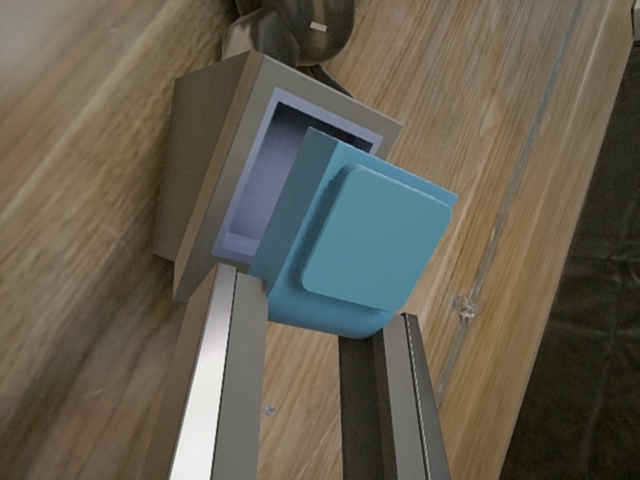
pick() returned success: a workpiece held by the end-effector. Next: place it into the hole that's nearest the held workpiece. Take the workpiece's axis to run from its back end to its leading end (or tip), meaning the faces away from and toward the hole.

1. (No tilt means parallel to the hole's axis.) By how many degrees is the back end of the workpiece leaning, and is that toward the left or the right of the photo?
2°, toward the right.
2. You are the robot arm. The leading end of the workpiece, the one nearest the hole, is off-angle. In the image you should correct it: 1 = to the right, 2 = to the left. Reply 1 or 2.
1
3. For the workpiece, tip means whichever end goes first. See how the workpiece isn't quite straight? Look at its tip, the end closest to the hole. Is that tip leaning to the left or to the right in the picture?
Left
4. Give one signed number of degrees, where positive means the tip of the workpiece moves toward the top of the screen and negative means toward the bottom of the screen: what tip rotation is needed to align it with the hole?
4
